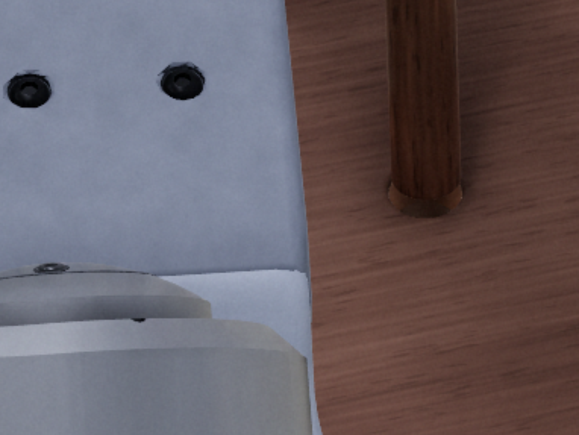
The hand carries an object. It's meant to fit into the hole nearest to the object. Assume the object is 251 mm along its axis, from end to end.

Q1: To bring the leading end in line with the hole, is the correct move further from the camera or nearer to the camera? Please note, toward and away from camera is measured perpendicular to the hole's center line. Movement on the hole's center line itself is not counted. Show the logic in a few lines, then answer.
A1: Leading end at (426, 180), hole at (425, 189)
Gap along the axis ≈ 3.9 mm
Pushed straight in, it lands at (426, 196)
Its miss has a component of 7.1 px nearer to the camera
Scale that way ≈ 4.23 px/mm
Offset = 7.1 / 4.23 = 1.7 mm
=> further

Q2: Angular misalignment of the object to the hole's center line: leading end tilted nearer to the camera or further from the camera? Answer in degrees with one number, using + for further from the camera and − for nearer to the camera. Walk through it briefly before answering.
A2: Leading end at (426, 180)
30 mm back along its center line: (421, 36)
If it were straight, that would be at (425, 57)
The difference has a component of 22.6 px further from the camera
At about 4.24 px/mm, that's 22.6 / 4.24 = 5.3 mm
Its rear end leans asin(5.3 / 30) = 10° that way, so its leading end points nearer to the camera
=> -10

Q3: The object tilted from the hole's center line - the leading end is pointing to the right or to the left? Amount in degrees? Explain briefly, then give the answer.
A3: Leading end at (426, 180)
30 mm back along its center line: (421, 36)
If it were straight, that would be at (425, 57)
The difference has a component of 4.2 px to the left
At about 5.97 px/mm, that's 4.2 / 5.97 = 0.7 mm
Its rear end leans asin(0.7 / 30) = 1° that way, so its leading end points to the right
=> right, 1°

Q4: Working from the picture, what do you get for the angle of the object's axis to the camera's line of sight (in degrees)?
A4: 54°

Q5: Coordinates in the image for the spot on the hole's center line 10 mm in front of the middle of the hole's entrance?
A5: (425, 149)

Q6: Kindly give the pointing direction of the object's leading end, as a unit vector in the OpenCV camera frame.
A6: [0.01, 0.77, 0.64]

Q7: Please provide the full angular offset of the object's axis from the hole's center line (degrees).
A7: 10°
